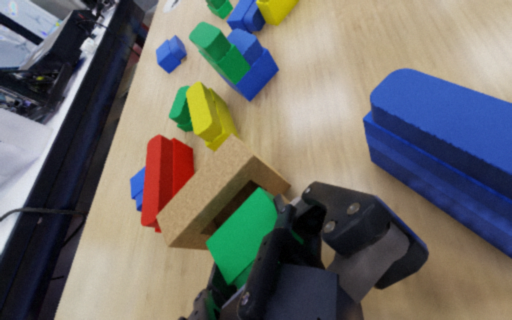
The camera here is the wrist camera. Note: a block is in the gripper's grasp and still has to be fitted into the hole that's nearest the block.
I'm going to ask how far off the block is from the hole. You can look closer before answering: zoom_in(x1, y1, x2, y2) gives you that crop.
zoom_in(170, 120, 320, 270)
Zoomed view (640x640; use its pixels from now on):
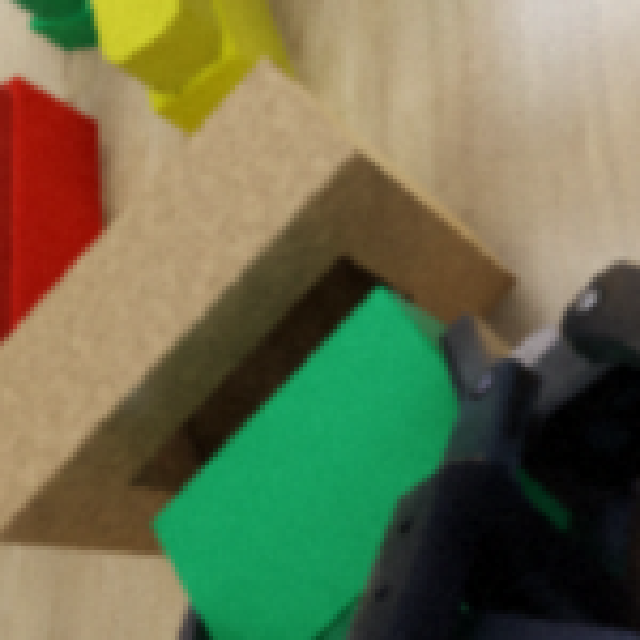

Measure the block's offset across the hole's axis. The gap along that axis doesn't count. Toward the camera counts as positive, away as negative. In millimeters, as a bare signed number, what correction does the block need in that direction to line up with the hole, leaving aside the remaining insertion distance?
-8

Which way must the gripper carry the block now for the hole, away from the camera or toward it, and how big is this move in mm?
Away from the camera, 8 mm.

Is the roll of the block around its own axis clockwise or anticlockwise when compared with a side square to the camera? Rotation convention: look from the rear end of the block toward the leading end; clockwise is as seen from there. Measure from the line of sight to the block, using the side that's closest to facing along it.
Anticlockwise

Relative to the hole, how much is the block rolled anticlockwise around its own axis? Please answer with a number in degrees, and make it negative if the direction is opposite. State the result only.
-1

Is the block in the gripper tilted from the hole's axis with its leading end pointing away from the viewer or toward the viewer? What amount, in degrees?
Toward, 1°

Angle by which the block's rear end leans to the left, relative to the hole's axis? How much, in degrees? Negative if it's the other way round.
0

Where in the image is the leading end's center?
[306, 419]

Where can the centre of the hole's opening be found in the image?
[278, 386]

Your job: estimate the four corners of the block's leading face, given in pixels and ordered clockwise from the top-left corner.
[380, 284], [447, 325], [243, 535], [148, 524]

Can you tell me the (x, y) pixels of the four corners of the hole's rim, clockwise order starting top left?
[341, 254], [415, 299], [223, 500], [125, 484]

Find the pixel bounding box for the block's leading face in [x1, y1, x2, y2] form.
[148, 284, 447, 535]

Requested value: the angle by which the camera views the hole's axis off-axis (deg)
59°

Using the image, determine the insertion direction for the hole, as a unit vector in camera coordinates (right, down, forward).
[-0.55, -0.57, 0.61]

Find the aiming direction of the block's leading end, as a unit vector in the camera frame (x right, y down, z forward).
[-0.55, -0.58, 0.60]

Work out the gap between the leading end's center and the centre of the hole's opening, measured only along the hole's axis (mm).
15 mm

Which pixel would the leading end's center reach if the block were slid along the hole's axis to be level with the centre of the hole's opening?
[271, 367]
